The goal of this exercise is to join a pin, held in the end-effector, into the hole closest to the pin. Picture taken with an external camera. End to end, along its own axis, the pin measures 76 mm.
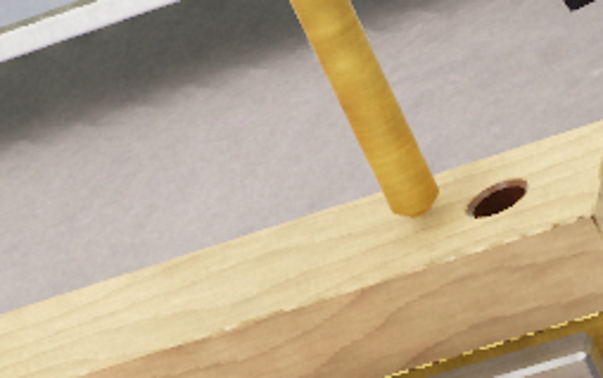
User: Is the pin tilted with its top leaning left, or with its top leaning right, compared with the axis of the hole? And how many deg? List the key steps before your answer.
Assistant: Lower end at (419, 209)
20 mm back along its center line: (350, 65)
If it were straight, that would be at (345, 63)
The difference has a component of 3.7 px right
At about 9.02 px/mm, that's 3.7 / 9.02 = 0.4 mm
Its top leans asin(0.4 / 20) = 1° that way, so its lower end points left
Answer: Right, 1 degree
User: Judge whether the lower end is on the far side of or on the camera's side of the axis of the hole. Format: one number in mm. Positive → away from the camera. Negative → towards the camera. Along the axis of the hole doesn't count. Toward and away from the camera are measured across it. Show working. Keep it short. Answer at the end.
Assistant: Lower end at (419, 209), hole at (496, 197)
Gap along the axis ≈ 1.7 mm
Pushed straight in, it lands at (425, 221)
Its miss has a component of 9.8 px away from the camera
Scale that way ≈ 3.72 px/mm
Offset = 9.8 / 3.72 = 2.6 mm
Answer: 2.6
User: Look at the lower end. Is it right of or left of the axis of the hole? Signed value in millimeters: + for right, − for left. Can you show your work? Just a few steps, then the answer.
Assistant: Lower end at (419, 209), hole at (496, 197)
Gap along the axis ≈ 1.7 mm
Pushed straight in, it lands at (425, 221)
Its miss has a component of 74.2 px left
Scale that way ≈ 8.85 px/mm
Offset = 74.2 / 8.85 = 8.4 mm
Answer: -8.4
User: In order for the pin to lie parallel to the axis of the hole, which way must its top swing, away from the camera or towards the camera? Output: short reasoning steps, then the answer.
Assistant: If it were straight, the pin would be seen about 65° from end-on
It's seen about 62° from end-on
Its top leans 65 - 62 = 3° towards the camera, so its lower end points away from the camera
Answer: Away
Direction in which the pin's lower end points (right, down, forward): [0.41, 0.80, 0.45]
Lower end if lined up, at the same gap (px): (490, 184)
